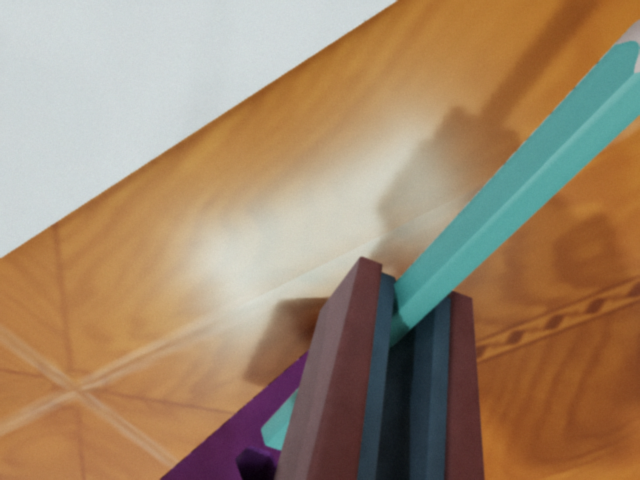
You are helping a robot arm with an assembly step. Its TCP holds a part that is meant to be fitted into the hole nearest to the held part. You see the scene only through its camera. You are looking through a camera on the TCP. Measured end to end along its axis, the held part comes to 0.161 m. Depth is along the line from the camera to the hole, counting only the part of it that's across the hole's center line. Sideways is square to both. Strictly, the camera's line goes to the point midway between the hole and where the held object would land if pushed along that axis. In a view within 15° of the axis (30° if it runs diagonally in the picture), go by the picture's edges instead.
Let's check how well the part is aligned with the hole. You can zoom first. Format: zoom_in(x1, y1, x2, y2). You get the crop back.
zoom_in(210, 380, 310, 480)
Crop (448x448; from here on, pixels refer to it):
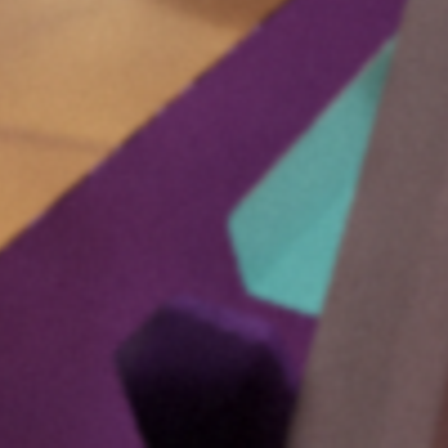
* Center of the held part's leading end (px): [295, 244]
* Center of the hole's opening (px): [213, 386]
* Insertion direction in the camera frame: [-0.35, 0.71, 0.61]
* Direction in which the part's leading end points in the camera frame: [-0.36, 0.53, 0.77]
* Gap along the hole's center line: 20.2 mm
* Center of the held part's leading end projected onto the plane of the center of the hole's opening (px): [196, 419]
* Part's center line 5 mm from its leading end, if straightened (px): [321, 197]
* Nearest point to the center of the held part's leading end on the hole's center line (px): [312, 210]

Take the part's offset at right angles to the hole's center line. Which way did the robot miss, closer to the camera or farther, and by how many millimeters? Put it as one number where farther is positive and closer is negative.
-2.8 mm

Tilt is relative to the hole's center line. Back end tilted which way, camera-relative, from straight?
Toward the camera.

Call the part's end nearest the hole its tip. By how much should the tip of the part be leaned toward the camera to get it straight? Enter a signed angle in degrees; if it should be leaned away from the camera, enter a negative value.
13°

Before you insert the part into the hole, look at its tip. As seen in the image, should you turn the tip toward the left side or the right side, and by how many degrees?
The right side, 7 degrees
